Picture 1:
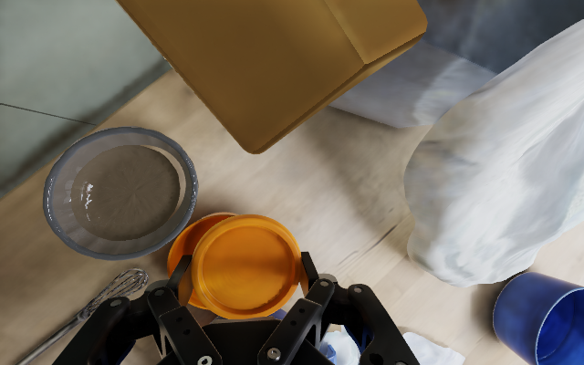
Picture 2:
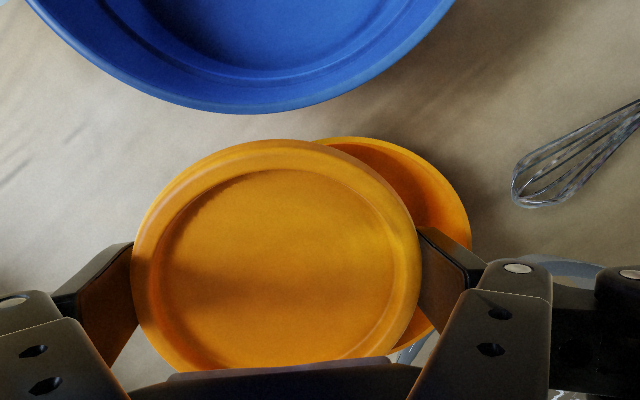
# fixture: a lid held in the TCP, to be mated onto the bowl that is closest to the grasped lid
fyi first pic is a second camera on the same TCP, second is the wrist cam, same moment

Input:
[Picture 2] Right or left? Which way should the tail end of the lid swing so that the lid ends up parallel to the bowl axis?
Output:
left
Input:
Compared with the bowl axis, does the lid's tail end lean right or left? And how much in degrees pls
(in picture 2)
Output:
right, 6°
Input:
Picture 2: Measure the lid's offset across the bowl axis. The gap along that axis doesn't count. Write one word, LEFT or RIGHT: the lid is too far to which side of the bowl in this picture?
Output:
LEFT
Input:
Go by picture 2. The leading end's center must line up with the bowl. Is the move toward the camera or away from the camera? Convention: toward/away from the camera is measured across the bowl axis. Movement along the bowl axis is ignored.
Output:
toward
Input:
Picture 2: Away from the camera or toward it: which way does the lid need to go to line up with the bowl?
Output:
toward
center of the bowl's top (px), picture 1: x=222, y=263
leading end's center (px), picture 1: x=248, y=266
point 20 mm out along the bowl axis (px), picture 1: x=221, y=276
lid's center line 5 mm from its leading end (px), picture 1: x=248, y=269
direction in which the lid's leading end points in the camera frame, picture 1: [-0.14, -0.11, 0.98]
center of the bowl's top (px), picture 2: x=344, y=259
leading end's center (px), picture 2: x=280, y=277
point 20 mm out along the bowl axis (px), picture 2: x=348, y=294
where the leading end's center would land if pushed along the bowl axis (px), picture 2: x=283, y=261
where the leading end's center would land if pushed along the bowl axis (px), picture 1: x=247, y=260
